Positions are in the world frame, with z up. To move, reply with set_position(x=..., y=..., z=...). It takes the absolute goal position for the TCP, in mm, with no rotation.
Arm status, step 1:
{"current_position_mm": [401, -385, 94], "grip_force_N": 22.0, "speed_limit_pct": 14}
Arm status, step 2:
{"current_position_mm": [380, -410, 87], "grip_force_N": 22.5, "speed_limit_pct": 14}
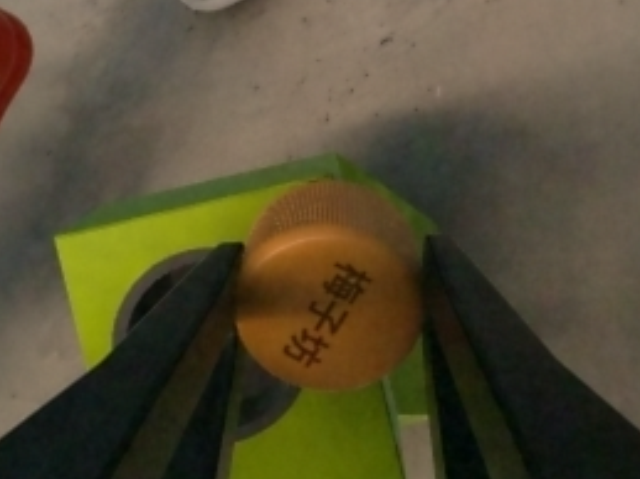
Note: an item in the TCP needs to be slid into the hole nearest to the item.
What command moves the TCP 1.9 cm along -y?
set_position(x=380, y=-429, z=87)
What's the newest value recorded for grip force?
22.5 N
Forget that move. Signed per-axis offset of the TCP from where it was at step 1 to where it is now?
[-21, -25, -7]
